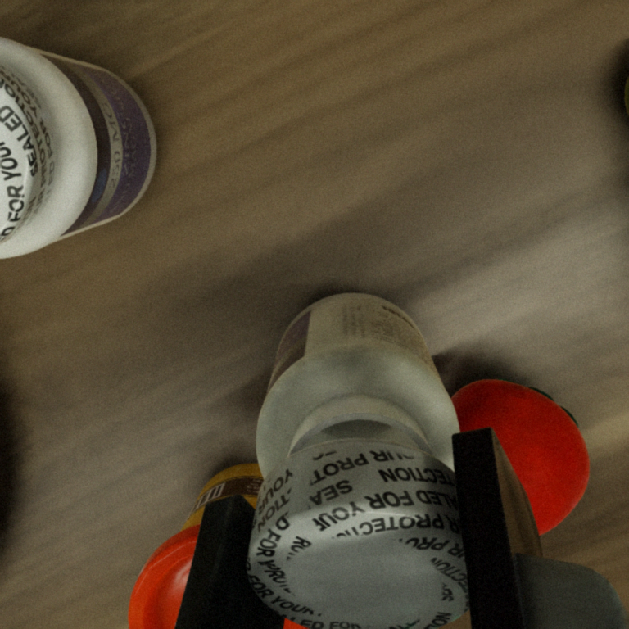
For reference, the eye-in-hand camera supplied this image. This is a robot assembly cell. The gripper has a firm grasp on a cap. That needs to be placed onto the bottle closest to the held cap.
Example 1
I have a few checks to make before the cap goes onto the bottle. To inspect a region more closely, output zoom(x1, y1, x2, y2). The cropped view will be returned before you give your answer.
zoom(180, 239, 570, 629)
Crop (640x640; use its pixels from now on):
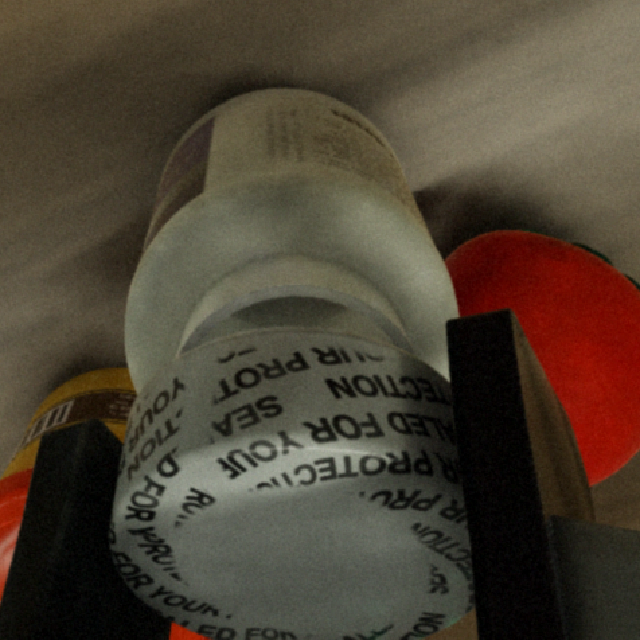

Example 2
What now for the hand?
Swing the cap's tail end 3° right and 26° closer to the camera, pivoting on its leading end. Move the cap 2 mm farther from the camera. Then push it straight on.

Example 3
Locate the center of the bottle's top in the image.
[296, 407]

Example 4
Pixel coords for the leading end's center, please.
[298, 432]

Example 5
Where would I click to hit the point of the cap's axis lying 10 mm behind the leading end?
[298, 510]

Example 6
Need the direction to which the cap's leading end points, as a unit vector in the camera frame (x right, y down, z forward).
[0.05, -0.63, 0.77]

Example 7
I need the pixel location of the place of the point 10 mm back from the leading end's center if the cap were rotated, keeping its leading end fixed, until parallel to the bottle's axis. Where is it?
[301, 477]

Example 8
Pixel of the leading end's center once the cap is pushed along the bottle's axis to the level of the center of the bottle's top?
[296, 392]
